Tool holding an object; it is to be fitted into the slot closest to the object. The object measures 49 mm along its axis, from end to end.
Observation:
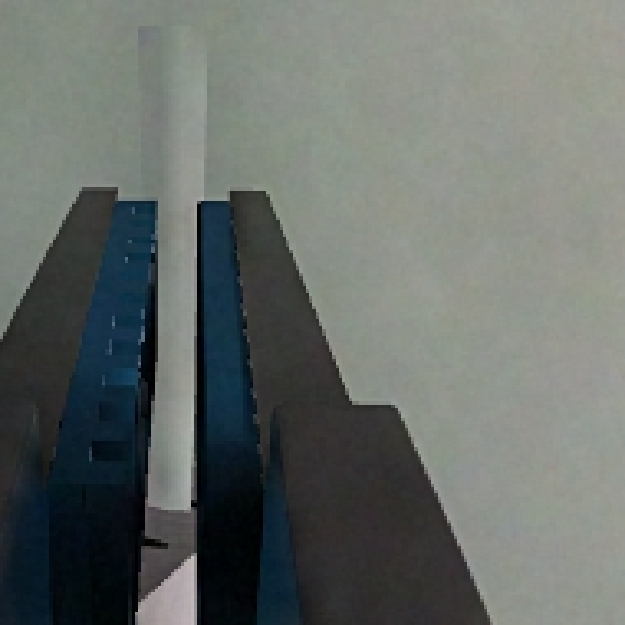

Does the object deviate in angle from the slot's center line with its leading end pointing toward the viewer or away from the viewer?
Away
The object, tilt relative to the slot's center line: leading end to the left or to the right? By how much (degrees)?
8° right
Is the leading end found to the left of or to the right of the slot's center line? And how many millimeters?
3.7 mm right
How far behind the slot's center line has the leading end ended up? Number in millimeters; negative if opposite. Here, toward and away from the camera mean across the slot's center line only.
-0.9
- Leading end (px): (167, 507)
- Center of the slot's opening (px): (127, 538)
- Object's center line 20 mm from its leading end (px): (168, 319)
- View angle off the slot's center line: 73°
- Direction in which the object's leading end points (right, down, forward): [-0.01, 0.96, 0.28]
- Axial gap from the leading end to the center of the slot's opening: 4.3 mm
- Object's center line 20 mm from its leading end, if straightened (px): (196, 318)
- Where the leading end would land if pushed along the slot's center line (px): (161, 546)
